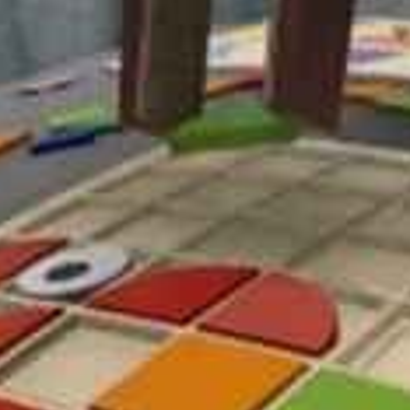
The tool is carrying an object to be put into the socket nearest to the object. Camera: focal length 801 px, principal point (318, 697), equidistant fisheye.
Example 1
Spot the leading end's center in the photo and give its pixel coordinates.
(249, 133)
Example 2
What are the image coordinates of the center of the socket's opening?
(258, 236)
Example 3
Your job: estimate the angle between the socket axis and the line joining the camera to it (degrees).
69
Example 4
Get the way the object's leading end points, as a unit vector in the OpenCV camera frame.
[0.11, 0.60, 0.79]
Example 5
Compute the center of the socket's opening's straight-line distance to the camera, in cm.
18.9 cm
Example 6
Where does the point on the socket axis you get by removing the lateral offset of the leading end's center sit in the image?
(249, 133)
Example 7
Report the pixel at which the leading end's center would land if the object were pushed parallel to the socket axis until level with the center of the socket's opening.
(258, 236)
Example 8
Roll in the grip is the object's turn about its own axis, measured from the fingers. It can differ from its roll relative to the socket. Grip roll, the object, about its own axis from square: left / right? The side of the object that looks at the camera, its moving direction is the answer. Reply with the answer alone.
right
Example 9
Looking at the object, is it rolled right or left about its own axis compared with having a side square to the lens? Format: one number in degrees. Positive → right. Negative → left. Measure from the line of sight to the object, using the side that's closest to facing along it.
-19
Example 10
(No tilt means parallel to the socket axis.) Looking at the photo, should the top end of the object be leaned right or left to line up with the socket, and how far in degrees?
Right, 4°
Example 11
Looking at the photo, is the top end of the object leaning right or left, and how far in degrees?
Left, 4°
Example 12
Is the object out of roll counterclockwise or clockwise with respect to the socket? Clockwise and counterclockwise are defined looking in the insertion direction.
counterclockwise
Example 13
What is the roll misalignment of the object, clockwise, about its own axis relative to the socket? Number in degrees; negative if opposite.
-18
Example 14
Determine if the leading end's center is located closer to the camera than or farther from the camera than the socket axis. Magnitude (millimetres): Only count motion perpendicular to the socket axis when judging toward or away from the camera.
Unclear from this view: somewhere between 6.0 mm closer and 4.0 mm farther. A closer look or another angle would help.
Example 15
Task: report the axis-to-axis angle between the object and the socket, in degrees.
5
